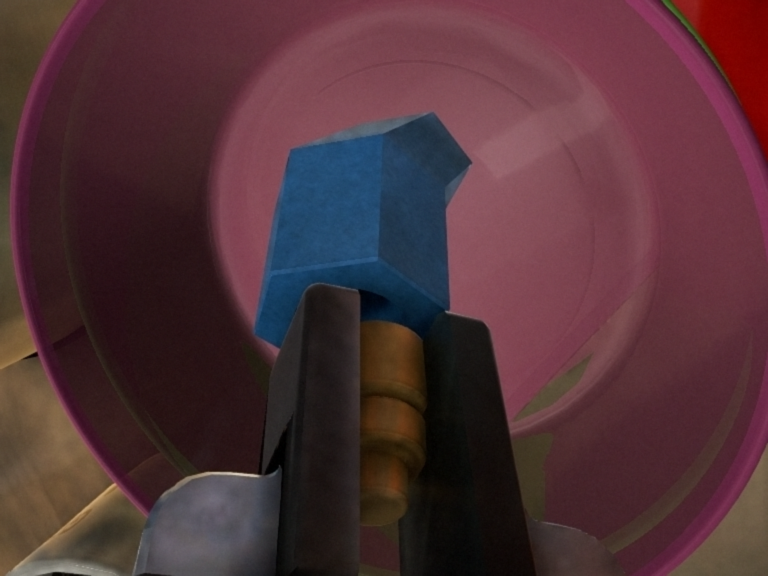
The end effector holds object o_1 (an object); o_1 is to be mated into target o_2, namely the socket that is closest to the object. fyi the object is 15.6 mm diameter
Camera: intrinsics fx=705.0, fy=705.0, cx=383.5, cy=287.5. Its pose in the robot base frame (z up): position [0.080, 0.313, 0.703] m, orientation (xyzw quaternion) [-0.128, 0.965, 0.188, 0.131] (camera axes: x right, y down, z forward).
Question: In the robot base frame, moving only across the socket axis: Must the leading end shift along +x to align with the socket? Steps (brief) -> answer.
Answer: Move right ≈ -3.9 mm, along [-0.94, -0.14, -0.31]
Move farther from the camera ≈ 0.1 mm, along [0.03, 0.88, -0.47]
x: -3.9 × -0.94 + 0.1 × 0.03 = 3.7 mm
Answer: yes

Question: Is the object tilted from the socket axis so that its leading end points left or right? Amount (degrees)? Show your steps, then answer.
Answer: Leading end at [374, 356]
20 mm back along its center line: [373, 479]
If it were straight, that would be at [368, 490]
The difference has a component of 3.6 px right
At about 8.11 px/mm, that's 3.6 / 8.11 = 0.4 mm
Its rear end leans asin(0.4 / 20) = 1° that way, so its leading end points left
Answer: 1° left

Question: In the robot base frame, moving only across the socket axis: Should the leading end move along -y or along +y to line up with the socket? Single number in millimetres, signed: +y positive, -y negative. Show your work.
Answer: Move right ≈ -3.9 mm, along [-0.94, -0.14, -0.31]
Move farther from the camera ≈ 0.1 mm, along [0.03, 0.88, -0.47]
y: -3.9 × -0.14 + 0.1 × 0.88 = 0.6 mm
Answer: 0.6

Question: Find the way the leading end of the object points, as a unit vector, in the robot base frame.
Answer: [0.36, -0.32, -0.88]

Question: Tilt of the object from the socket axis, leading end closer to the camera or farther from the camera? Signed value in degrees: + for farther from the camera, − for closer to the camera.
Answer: 8

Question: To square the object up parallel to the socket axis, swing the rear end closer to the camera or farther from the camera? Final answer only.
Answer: farther

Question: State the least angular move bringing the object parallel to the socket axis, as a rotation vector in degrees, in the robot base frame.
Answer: [-7, 0, -3]

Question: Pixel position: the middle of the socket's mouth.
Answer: [348, 323]

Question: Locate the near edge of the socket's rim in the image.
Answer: [349, 288]

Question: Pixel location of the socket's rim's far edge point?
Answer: [347, 355]

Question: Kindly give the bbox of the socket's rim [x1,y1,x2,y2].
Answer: [293, 288, 404, 355]

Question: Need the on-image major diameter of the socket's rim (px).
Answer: 111

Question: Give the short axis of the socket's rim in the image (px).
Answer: 67

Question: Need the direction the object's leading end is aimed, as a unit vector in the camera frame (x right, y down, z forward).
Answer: [-0.01, -0.68, 0.73]

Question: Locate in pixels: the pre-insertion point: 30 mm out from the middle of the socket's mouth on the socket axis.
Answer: [335, 524]

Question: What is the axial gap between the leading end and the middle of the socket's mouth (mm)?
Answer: 5.5

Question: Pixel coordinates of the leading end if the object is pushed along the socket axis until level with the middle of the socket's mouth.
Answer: [375, 324]
